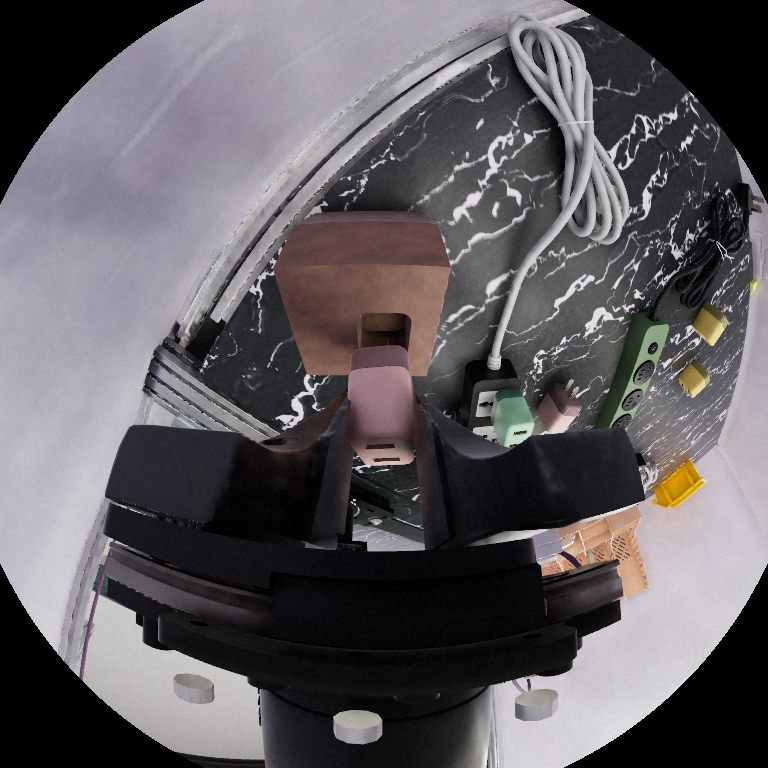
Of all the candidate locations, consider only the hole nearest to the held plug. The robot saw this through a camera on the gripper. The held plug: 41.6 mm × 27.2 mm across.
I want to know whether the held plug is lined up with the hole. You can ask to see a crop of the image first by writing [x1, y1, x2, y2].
[230, 270, 480, 520]
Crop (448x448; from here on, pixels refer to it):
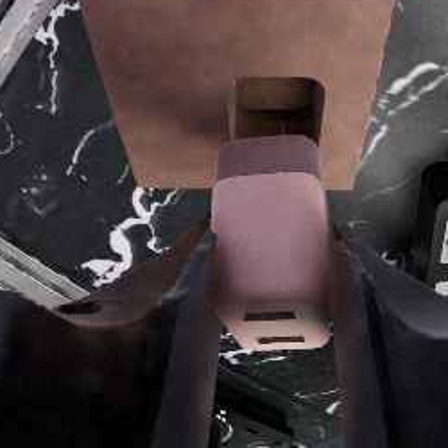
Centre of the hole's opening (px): (275, 126)
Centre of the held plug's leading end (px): (276, 135)
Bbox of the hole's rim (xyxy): [225, 76, 327, 168]
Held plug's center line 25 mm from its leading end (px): (275, 204)
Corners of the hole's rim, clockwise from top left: (225, 76), (327, 77), (315, 168), (232, 167)
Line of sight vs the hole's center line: 49°
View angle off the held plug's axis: 50°
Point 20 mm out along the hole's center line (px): (275, 180)
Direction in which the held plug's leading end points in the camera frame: [0.01, -0.84, 0.54]
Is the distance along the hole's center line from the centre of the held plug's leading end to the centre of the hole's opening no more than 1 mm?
No
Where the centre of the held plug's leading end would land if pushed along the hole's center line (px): (276, 127)
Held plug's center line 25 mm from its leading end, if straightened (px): (276, 205)
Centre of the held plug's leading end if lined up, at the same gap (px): (275, 134)
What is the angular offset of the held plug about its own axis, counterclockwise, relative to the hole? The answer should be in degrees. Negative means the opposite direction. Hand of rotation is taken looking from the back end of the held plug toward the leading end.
10
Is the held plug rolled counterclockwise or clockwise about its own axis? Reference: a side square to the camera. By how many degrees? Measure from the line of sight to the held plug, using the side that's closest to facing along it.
Counterclockwise, 10°
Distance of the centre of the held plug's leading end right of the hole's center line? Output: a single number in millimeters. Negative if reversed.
0.5
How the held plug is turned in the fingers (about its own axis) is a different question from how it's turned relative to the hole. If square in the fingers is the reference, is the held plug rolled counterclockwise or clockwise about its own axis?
Counterclockwise
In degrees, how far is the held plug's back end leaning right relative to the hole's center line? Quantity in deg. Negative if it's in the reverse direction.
0
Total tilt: 1°
